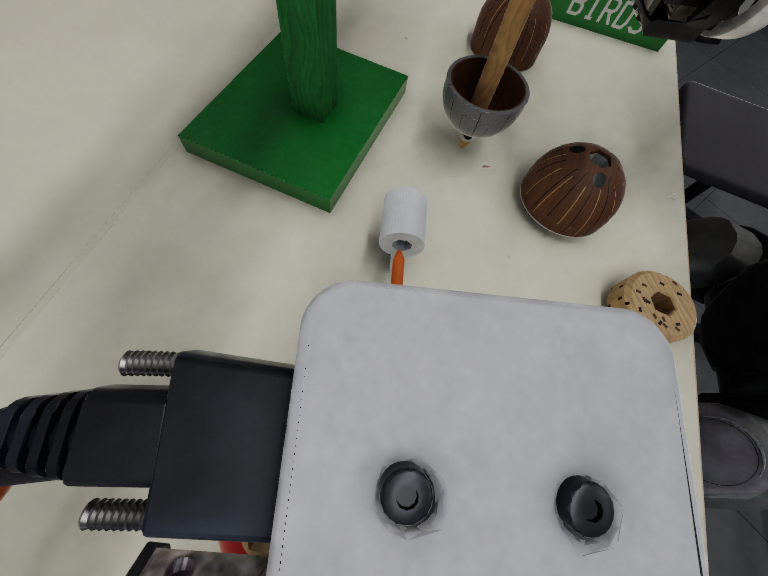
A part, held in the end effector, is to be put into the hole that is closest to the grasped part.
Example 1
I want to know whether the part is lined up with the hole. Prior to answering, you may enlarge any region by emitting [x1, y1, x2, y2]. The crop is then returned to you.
[340, 190, 440, 290]
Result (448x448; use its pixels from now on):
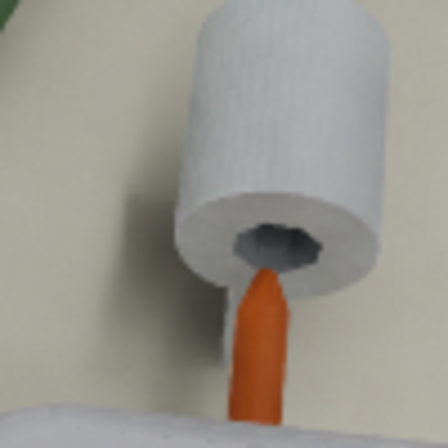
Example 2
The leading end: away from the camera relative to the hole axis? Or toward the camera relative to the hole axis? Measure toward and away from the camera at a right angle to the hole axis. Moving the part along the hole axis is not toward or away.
Toward
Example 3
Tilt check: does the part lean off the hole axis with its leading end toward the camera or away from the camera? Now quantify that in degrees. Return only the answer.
0°
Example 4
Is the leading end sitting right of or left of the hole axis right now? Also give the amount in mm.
Left, 1.2 mm
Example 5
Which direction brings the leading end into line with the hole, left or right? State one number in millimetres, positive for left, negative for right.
-1.2
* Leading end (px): (265, 273)
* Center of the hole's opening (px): (276, 248)
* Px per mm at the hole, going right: 7.6
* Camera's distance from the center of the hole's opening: 20.4 cm
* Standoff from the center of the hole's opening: 8.0 mm
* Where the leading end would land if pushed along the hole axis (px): (270, 219)
